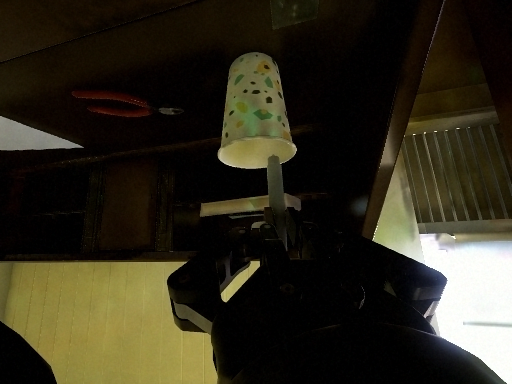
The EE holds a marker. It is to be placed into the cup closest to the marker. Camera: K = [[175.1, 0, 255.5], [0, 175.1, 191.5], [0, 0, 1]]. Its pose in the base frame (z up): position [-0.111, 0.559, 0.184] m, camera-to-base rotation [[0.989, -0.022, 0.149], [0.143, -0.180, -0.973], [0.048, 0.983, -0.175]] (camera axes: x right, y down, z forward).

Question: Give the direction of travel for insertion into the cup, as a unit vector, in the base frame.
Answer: [0.00, 0.00, -1.00]
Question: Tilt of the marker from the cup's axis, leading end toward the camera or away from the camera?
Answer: Away
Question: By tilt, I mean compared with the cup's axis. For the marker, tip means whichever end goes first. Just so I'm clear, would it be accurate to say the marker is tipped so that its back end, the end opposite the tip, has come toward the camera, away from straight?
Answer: Yes
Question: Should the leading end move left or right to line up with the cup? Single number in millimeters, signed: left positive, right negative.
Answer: 18.3
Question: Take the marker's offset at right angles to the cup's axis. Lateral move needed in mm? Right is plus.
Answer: -18.3 mm
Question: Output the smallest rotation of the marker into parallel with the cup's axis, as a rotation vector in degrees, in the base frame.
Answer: [14, 4, 0]
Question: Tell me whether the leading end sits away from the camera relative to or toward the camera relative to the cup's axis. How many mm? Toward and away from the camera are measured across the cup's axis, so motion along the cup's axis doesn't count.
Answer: Hard to tell from this view: probably between 9.0 mm toward and 4.0 mm away. A closer look or another angle would help.
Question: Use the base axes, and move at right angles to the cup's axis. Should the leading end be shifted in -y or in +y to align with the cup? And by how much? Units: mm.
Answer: Can't tell exactly from this view: probably between 8.0 mm -y and 4.0 mm +y. A closer look or another angle would help.
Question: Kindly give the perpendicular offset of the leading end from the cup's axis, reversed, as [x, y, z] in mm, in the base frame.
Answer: [-17.5, -5.4, 0.0]
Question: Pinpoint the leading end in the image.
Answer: [273, 154]
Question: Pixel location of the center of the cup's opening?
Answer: [257, 156]
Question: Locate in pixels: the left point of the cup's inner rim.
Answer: [221, 158]
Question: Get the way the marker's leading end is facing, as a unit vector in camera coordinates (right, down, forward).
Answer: [-0.02, -0.91, 0.41]
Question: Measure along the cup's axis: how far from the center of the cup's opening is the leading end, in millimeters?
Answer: 0.1 mm
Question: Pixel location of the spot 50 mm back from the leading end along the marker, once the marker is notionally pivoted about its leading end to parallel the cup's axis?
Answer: [276, 198]
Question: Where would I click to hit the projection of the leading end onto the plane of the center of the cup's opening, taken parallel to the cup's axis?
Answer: [273, 154]
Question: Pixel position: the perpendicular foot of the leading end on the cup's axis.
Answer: [257, 156]
